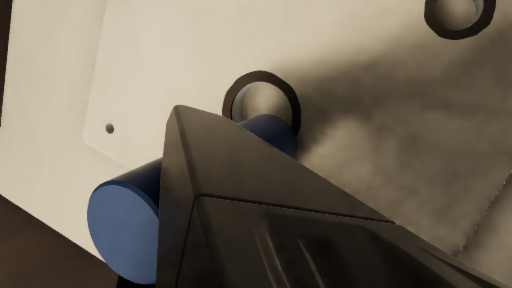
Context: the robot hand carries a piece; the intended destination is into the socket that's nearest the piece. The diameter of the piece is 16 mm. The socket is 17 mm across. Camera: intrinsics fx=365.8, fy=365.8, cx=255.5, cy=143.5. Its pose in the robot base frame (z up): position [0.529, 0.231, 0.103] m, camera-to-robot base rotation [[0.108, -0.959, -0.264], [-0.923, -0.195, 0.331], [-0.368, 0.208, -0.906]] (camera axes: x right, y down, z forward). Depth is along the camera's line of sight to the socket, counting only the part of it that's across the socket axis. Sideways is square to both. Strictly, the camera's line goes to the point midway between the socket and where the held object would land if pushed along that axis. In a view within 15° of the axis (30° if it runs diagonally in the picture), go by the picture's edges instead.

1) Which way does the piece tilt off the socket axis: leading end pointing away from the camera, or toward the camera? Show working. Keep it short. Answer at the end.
If it were straight, the piece would be seen about 23° from end-on
It's seen about 29° from end-on
Its tail end leans 29 - 23 = 6° away from the camera, so its leading end points toward the camera
Answer: toward
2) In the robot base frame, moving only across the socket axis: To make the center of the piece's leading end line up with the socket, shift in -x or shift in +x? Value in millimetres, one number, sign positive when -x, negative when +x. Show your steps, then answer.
Move down in the image ≈ -7.7 mm, along [-0.82, -0.58, 0.00]
Move away from the camera ≈ -0.9 mm, along [-0.58, 0.82, 0.00]
x: -7.7 × -0.82 + -0.9 × -0.58 = 6.8 mm
Answer: -6.8
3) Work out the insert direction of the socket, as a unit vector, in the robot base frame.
[0.00, 0.00, -1.00]
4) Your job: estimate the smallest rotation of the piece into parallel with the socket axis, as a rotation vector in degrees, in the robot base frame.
[4, 4, 0]
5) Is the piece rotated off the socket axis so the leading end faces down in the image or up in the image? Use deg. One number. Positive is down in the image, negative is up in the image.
-1
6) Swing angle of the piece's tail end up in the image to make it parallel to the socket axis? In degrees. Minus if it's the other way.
1
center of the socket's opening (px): (260, 115)
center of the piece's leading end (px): (268, 144)
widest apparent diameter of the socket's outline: 67 px
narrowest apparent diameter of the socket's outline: 61 px
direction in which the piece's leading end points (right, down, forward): [0.44, -0.26, 0.86]
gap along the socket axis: 1.5 mm
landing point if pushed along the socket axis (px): (270, 143)
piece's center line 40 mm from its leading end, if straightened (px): (182, 197)
